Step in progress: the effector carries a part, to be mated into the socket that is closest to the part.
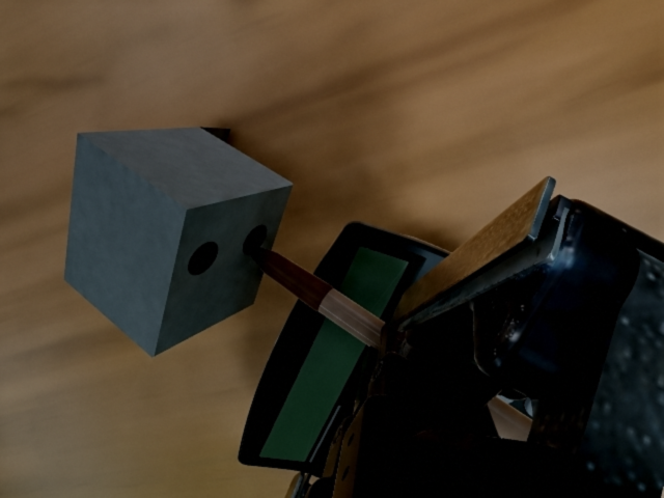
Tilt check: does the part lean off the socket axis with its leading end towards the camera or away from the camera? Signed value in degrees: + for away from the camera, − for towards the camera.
-4

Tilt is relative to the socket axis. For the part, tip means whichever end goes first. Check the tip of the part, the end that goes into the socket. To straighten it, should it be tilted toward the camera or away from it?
Away from it
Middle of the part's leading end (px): (250, 249)
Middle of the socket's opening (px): (255, 240)
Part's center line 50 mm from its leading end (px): (364, 325)
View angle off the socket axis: 62°
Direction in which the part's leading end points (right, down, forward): [-0.81, -0.52, 0.27]
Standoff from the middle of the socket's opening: 0.8 mm
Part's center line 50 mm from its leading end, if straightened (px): (361, 325)
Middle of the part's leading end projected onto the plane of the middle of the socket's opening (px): (249, 247)
